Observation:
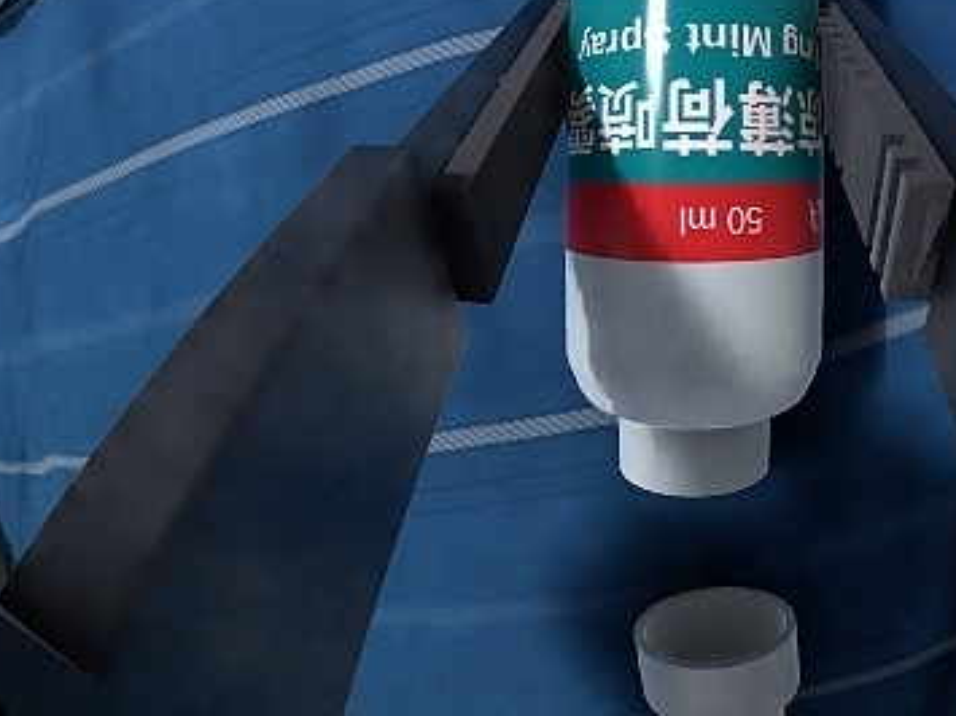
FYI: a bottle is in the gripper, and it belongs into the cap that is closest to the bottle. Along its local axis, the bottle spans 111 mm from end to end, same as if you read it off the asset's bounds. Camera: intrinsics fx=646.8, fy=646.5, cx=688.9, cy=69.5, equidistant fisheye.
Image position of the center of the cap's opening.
(714, 624)
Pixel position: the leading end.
(694, 464)
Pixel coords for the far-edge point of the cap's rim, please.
(710, 591)
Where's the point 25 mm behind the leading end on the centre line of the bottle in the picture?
(694, 295)
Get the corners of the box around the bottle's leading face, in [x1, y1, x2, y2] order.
[620, 437, 768, 496]
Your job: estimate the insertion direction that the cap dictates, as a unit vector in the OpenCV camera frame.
[0.10, 0.96, -0.25]
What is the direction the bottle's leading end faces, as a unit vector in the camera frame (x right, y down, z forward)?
[0.00, 0.99, -0.17]
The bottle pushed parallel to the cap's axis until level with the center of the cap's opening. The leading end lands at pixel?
(713, 630)
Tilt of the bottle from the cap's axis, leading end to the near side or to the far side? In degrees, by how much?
Far side, 5 degrees
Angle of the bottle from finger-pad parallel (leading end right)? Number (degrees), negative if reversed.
0
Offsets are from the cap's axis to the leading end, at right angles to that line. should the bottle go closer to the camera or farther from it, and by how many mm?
farther from the camera, 1.7 mm
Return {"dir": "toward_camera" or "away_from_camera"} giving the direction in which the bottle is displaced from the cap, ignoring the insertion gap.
{"dir": "toward_camera"}
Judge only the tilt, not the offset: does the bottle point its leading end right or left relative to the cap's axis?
Left
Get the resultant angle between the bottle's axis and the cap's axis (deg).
8 degrees
